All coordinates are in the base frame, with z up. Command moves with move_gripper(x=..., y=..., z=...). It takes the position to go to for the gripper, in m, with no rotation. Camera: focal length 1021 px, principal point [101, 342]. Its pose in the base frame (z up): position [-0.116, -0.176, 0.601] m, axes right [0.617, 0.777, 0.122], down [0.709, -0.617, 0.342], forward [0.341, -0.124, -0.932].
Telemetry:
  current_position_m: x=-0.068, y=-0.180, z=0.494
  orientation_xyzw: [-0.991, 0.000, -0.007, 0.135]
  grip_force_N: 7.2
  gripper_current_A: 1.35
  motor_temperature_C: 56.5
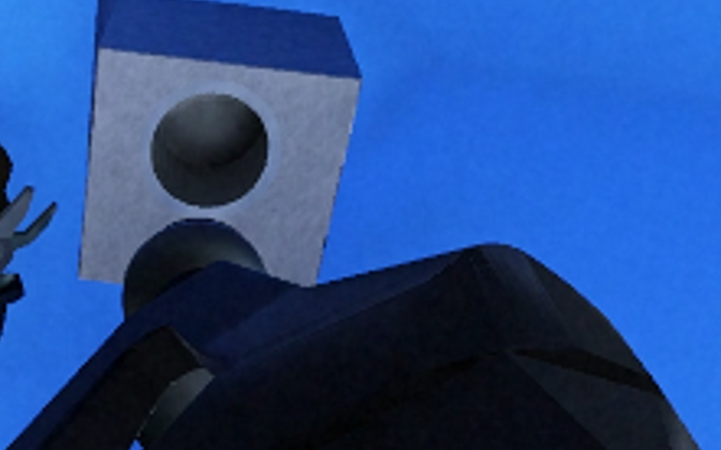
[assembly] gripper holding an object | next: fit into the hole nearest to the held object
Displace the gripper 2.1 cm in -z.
move_gripper(x=-0.068, y=-0.180, z=0.473)
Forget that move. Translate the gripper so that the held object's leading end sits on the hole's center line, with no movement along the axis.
move_gripper(x=-0.065, y=-0.181, z=0.494)
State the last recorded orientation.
[-0.991, 0.000, -0.007, 0.135]
